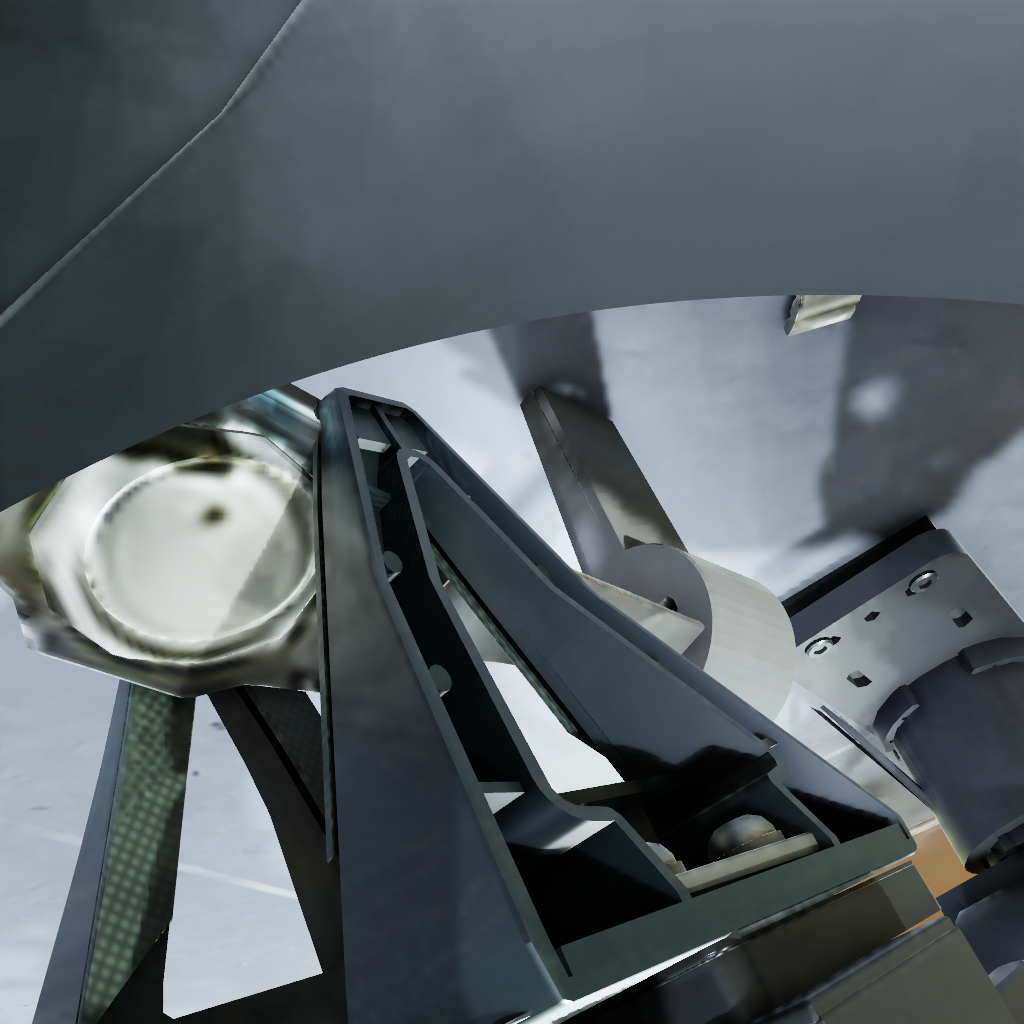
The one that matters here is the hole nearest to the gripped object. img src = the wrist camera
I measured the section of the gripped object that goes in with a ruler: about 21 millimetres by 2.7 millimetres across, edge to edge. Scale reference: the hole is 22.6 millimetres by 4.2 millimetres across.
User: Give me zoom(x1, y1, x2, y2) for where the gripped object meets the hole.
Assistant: zoom(500, 490, 830, 820)
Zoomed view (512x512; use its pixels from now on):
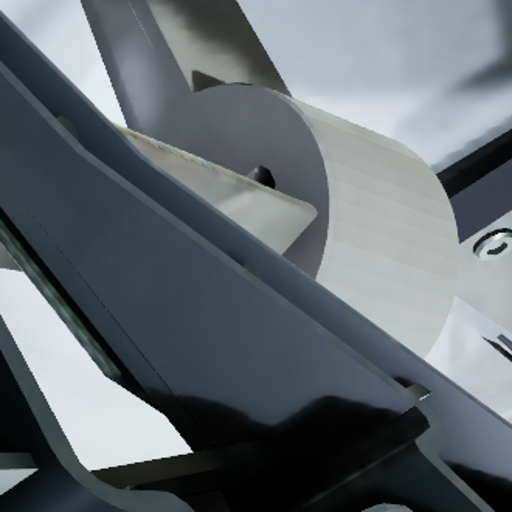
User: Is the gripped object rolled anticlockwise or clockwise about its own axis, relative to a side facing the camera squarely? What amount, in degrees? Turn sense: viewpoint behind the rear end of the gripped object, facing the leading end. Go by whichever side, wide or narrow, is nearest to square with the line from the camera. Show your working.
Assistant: Across its leading end, its midline runs from (212,329) to (315,207)
Square to the camera, that would run from (238,350) to (287,189)
So it's rolled about 29° clockwise
Final answer: Clockwise, 29°
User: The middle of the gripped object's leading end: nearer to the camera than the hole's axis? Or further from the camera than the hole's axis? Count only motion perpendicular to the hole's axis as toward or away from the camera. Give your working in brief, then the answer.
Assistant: Leading end at (262,269), hole at (209,226)
Gap along the axis ≈ 0.8 mm
Pushed straight in, it lands at (267,270)
Its miss has a component of 67.7 px nearer to the camera
Scale that way ≈ 6.06 px/mm
Offset = 67.7 / 6.06 = 11.2 mm
Final answer: Nearer
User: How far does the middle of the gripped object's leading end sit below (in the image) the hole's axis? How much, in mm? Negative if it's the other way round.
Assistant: 3.2
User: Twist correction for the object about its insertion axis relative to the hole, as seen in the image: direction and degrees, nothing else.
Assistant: clockwise 12°
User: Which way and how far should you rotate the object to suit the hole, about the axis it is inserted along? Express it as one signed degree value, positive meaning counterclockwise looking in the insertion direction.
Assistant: -12°
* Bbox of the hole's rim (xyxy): [145, 159, 277, 290]
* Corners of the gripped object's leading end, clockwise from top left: (310,201), (319,213), (216,335), (208,323)
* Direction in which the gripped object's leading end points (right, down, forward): [0.73, 0.30, 0.62]
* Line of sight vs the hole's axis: 43°
